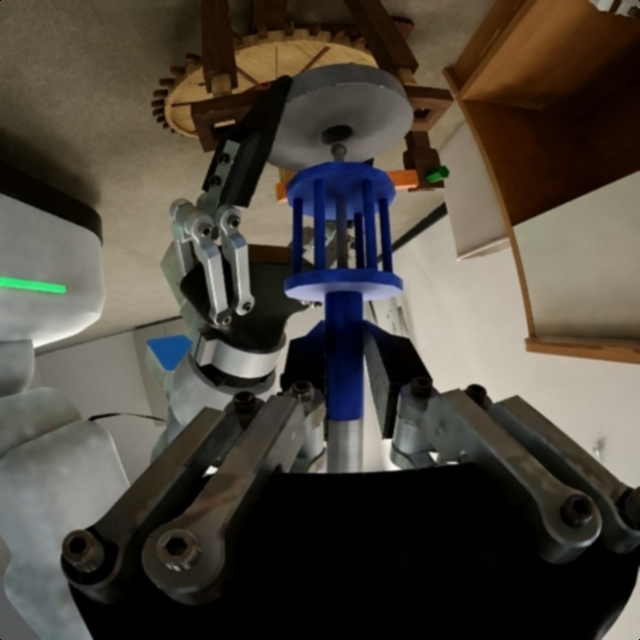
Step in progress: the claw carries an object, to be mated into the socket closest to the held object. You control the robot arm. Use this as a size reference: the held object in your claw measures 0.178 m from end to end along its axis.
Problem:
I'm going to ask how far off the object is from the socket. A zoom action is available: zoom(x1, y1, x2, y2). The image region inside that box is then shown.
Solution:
zoom(270, 100, 370, 200)
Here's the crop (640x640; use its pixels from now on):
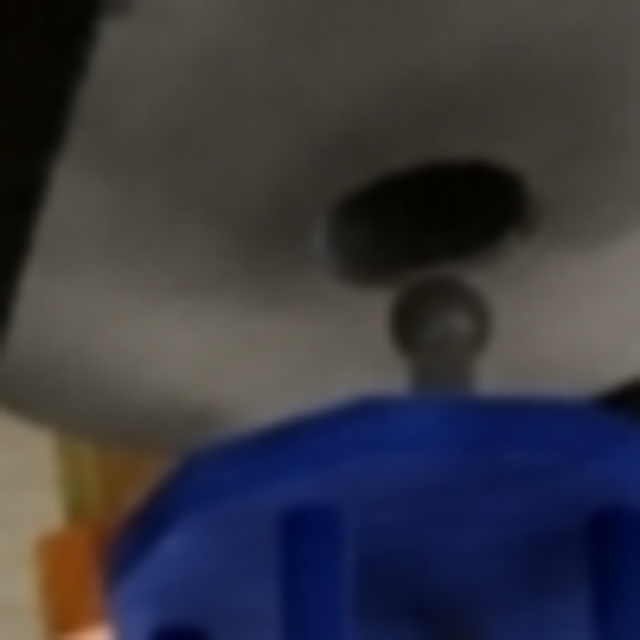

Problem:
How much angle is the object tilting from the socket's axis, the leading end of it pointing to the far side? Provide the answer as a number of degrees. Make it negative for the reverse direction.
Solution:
7

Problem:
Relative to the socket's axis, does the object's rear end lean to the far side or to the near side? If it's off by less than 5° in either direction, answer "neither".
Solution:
Near side

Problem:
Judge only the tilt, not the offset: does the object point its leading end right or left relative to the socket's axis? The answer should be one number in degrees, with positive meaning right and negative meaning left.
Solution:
10
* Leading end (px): (438, 284)
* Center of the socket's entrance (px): (429, 227)
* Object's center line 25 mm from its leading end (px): (450, 552)
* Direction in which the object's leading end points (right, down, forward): [-0.01, -1.00, 0.08]
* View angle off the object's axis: 53°
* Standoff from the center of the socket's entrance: 5.4 mm
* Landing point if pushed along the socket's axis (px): (422, 230)
